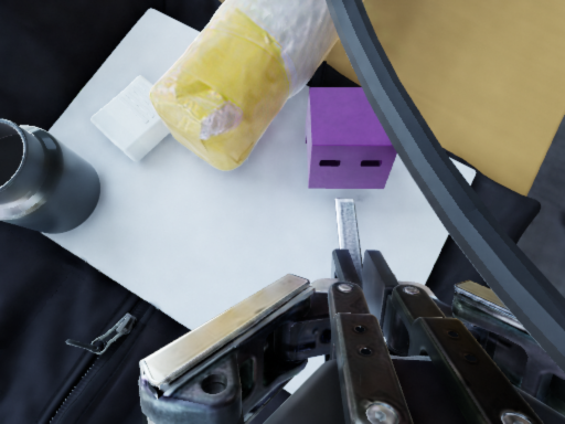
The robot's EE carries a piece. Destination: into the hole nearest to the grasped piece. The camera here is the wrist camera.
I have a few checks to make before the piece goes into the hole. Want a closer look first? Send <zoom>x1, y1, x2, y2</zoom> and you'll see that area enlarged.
<zoom>270, 130, 430, 290</zoom>
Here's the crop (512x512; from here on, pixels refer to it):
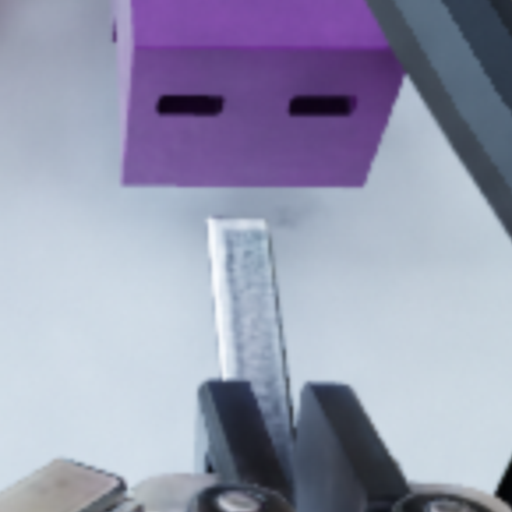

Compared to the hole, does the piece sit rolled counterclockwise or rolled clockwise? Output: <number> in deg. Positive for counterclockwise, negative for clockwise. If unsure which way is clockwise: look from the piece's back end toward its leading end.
0

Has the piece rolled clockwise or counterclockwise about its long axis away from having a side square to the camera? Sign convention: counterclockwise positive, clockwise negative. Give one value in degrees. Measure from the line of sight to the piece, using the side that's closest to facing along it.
-11

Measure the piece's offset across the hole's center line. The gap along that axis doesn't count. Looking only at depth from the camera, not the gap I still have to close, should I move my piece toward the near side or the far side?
Toward the near side.

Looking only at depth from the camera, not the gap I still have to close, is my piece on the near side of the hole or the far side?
It's on the far side.
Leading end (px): (236, 221)
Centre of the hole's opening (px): (190, 105)
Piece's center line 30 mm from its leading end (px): (253, 374)
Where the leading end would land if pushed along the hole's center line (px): (226, 115)
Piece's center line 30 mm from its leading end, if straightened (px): (251, 377)
